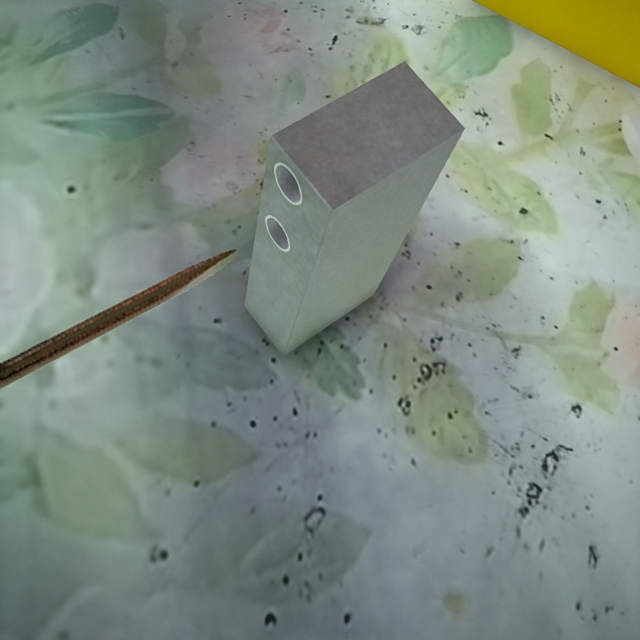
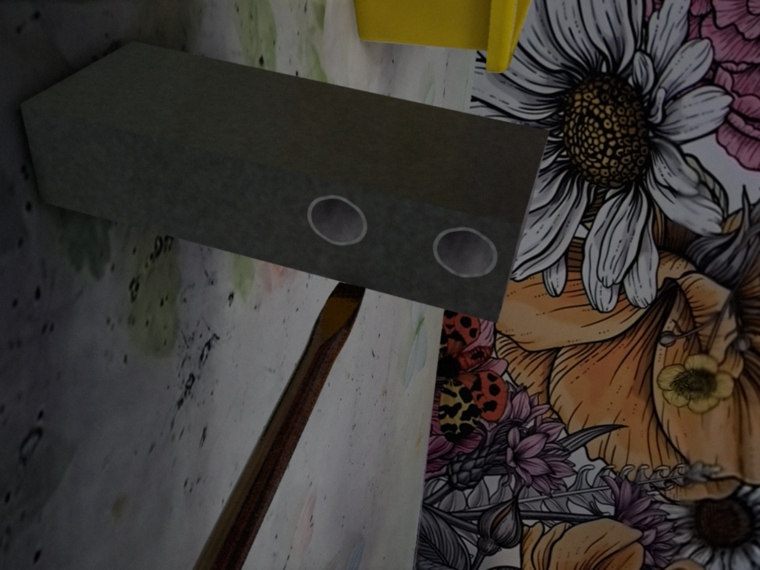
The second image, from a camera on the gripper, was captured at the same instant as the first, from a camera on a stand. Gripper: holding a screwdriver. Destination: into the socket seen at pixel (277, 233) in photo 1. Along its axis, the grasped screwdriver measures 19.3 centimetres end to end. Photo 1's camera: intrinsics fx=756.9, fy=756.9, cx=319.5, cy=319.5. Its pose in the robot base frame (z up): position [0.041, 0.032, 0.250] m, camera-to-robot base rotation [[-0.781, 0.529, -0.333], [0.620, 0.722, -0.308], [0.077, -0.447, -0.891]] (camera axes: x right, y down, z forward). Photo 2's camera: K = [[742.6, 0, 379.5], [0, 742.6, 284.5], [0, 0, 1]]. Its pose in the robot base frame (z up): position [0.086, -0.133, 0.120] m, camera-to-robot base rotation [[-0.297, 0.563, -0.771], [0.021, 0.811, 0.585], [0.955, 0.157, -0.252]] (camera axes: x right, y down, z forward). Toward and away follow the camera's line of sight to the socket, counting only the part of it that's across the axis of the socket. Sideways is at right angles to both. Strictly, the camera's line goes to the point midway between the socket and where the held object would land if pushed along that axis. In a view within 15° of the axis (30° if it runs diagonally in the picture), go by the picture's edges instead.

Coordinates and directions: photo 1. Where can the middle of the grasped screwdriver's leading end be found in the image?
[234, 254]

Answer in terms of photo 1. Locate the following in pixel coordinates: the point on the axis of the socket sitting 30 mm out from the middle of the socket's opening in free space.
[186, 289]

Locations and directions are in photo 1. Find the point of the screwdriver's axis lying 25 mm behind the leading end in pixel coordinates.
[149, 298]

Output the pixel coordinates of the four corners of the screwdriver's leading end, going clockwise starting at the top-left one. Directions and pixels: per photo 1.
[234, 247], [236, 251], [234, 260], [232, 257]

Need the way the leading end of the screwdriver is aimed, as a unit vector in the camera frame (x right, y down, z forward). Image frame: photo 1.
[0.80, -0.47, 0.38]

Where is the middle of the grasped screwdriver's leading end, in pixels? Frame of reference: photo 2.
[352, 286]

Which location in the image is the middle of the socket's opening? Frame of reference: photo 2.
[337, 220]

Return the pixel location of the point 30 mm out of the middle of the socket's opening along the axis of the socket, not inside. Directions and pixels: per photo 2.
[275, 309]

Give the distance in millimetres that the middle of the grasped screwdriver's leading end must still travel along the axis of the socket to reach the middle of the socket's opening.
16 mm

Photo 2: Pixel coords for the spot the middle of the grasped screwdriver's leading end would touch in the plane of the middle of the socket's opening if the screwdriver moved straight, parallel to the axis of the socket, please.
[379, 239]

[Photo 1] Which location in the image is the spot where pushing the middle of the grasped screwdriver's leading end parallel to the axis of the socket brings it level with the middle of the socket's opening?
[285, 223]

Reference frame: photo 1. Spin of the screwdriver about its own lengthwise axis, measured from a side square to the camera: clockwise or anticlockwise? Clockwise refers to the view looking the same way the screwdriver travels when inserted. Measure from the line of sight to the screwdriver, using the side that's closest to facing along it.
anticlockwise

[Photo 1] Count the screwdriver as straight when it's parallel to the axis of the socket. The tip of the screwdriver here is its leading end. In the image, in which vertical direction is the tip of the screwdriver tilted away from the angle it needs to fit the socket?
Down

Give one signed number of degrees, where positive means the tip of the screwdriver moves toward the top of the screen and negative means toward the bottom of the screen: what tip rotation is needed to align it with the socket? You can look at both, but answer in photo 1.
4

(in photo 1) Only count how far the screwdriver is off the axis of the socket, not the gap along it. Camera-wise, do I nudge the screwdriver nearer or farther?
farther

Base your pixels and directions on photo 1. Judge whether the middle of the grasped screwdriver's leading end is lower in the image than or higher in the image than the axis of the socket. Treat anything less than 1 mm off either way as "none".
higher

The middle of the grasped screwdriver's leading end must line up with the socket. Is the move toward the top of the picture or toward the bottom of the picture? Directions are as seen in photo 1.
down

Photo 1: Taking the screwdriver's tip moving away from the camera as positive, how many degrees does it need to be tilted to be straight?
-3°

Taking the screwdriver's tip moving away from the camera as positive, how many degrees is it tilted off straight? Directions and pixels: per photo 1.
3°

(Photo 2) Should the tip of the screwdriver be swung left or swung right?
It should be swung right.

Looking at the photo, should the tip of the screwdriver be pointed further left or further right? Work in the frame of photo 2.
It should be pointed further right.
